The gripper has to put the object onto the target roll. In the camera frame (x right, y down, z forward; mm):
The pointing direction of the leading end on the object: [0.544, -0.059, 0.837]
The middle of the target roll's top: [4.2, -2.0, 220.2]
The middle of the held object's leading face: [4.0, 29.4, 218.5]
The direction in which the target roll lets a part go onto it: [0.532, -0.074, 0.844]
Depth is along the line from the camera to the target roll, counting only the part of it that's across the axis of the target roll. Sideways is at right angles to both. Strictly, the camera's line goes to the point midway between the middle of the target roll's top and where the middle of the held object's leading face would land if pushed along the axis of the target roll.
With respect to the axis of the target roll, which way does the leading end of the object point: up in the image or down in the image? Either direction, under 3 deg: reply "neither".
neither

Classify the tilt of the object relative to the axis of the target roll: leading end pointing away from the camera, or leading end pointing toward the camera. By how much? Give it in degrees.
Toward, 1 deg

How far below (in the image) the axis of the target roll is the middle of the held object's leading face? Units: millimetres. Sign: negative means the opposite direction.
31
